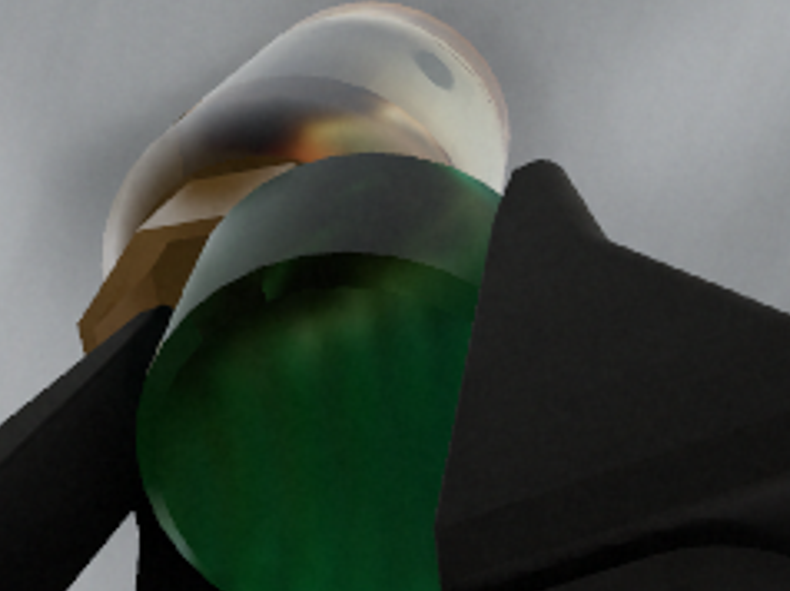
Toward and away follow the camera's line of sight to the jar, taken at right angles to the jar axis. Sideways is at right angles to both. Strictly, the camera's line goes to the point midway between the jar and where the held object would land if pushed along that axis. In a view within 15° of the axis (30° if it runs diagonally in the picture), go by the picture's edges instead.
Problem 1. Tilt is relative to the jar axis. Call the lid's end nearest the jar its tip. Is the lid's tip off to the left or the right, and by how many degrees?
The left, 5°

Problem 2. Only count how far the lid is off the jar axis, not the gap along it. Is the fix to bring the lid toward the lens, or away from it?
Away from the lens, 10.8 mm.

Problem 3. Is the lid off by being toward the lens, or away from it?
Toward the lens, 10.8 mm.

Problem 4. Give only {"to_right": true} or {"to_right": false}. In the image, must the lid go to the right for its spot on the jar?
{"to_right": false}

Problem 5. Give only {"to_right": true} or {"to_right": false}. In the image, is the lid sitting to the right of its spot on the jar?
{"to_right": true}

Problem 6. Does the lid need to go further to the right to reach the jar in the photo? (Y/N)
N

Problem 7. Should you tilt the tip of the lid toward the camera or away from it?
away

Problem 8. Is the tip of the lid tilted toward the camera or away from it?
toward
